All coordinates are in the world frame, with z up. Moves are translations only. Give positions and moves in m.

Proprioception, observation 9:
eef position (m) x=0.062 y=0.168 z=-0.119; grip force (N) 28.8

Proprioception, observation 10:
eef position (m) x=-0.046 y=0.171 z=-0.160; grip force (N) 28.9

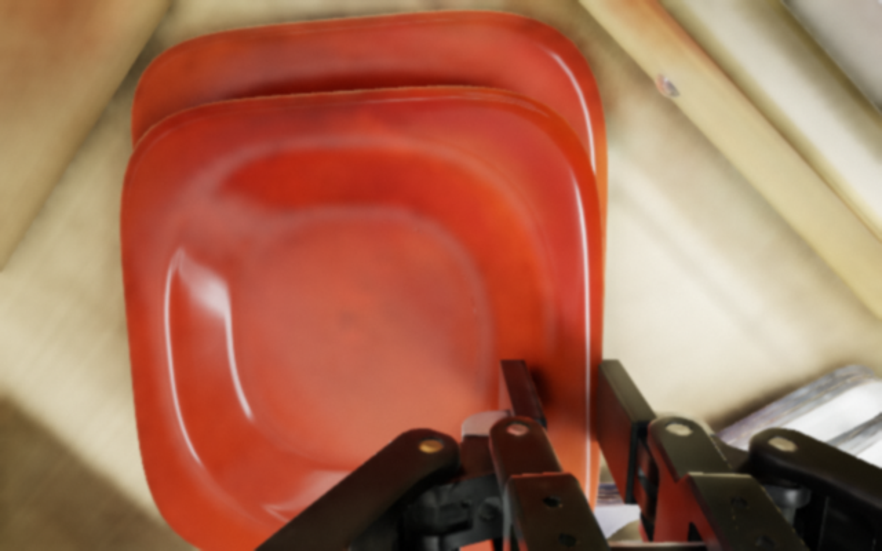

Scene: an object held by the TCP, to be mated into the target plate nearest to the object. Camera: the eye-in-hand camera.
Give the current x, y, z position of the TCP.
x=-0.046 y=0.171 z=-0.160

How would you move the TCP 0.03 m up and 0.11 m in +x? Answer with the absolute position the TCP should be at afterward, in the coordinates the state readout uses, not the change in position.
x=0.064 y=0.171 z=-0.130

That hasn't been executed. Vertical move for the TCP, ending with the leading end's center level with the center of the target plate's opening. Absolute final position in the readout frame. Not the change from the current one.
x=-0.046 y=0.171 z=-0.174
